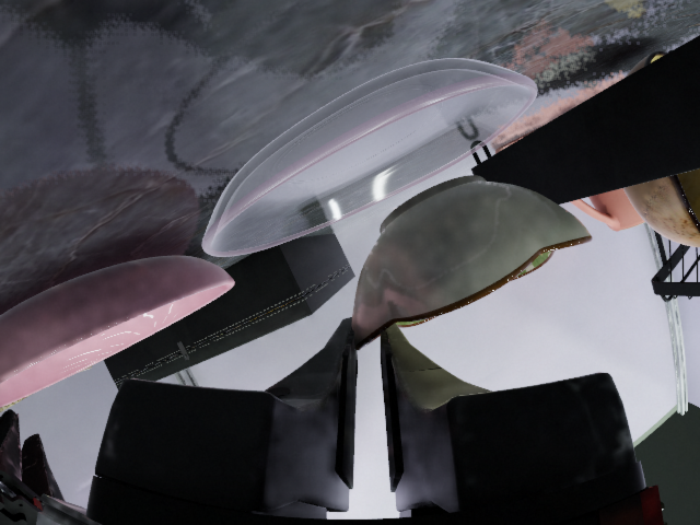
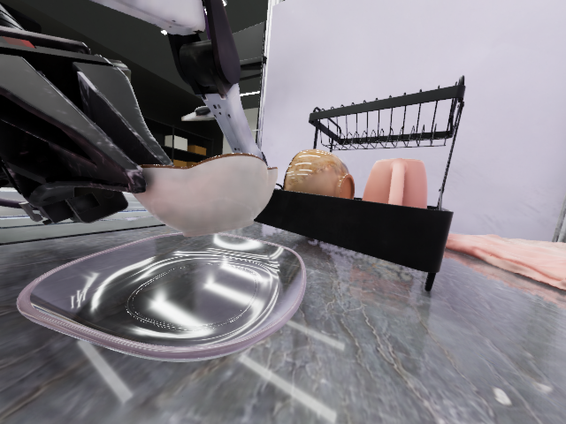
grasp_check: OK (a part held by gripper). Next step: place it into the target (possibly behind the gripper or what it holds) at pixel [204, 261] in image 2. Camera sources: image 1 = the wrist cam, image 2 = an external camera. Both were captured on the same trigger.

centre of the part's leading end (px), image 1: (433, 207)
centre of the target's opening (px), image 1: (381, 177)
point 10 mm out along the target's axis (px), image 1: (392, 198)
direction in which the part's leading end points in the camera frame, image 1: [-0.37, -0.90, 0.24]
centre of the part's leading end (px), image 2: (220, 229)
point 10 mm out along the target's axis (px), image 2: (204, 247)
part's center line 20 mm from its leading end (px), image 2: (216, 203)
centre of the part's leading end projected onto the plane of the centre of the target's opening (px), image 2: (219, 255)
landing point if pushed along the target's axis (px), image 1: (411, 163)

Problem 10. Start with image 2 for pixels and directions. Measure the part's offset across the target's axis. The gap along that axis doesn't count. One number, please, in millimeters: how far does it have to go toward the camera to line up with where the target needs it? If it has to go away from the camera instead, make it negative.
+10 mm

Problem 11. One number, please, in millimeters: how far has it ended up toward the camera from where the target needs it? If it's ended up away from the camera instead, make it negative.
-10 mm

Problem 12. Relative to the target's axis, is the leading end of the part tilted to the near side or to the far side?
near side

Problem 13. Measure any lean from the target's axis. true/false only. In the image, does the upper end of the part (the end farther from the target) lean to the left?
true

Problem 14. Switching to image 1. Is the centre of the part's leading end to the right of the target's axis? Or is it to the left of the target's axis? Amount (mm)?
14 mm right

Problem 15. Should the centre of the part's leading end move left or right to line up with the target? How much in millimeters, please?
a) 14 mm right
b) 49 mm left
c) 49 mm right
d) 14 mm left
d
